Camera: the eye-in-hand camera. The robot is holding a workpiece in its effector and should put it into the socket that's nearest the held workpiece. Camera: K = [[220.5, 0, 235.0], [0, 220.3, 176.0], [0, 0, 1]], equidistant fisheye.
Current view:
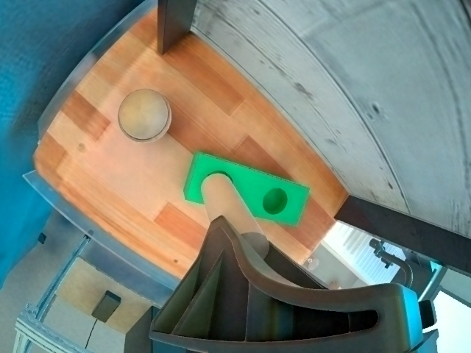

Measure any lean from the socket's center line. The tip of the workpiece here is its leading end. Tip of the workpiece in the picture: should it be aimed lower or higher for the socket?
lower
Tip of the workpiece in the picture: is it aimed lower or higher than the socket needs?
higher
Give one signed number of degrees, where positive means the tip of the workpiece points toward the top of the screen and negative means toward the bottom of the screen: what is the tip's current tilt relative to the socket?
12
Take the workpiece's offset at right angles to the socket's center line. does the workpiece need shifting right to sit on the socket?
yes
